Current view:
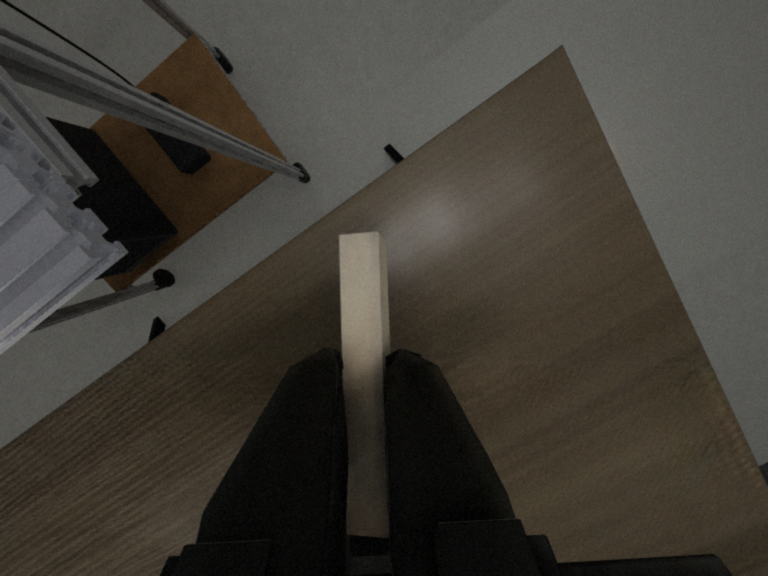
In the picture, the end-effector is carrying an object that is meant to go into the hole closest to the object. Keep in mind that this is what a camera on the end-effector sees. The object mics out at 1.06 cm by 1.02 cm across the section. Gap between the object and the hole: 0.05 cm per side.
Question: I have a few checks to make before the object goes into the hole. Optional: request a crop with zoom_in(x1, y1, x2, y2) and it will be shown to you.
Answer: zoom_in(200, 306, 470, 576)
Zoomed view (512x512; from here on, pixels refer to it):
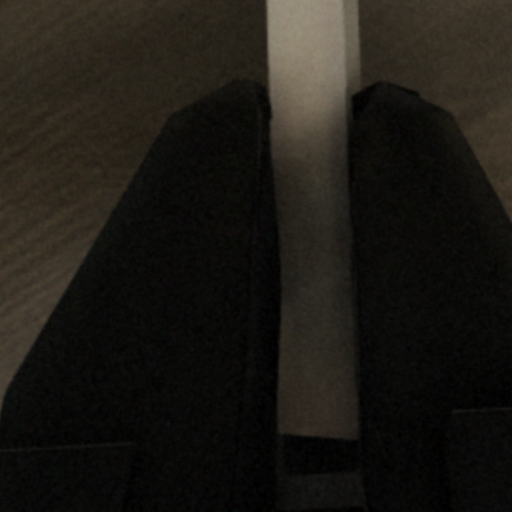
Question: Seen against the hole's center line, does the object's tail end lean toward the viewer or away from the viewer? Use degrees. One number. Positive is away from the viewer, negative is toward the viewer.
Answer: 19
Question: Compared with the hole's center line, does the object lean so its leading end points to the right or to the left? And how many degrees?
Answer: Left, 3°
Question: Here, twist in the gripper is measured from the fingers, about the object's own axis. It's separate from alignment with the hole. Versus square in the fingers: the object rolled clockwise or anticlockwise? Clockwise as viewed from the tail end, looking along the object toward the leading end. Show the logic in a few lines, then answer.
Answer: Across its leading end, its midline runs from (288, 405) to (367, 411)
Square in the fingers, that would run from (287, 410) to (367, 406)
So it's rolled about 12° clockwise
=> Clockwise
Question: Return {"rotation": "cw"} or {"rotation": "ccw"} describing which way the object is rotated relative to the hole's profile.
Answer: {"rotation": "cw"}
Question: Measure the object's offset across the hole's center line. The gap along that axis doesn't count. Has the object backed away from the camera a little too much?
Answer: No
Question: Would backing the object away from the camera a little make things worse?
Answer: No
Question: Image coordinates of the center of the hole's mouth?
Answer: (316, 427)
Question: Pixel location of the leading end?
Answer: (327, 408)
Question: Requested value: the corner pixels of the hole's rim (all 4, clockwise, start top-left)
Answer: (278, 388), (356, 384), (359, 471), (269, 477)
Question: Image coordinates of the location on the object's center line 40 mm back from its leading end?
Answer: (317, 86)
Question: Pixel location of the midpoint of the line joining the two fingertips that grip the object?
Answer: (314, 129)
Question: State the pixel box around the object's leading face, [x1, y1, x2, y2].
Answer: [275, 379, 373, 442]
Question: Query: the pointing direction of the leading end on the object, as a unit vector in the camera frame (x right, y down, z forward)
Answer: [0.04, 1.00, -0.09]
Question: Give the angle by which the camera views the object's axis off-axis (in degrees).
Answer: 58°
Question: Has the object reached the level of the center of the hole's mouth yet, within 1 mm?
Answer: No
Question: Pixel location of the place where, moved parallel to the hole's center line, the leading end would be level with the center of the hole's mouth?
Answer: (330, 446)
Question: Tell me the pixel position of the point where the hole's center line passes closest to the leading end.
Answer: (312, 390)
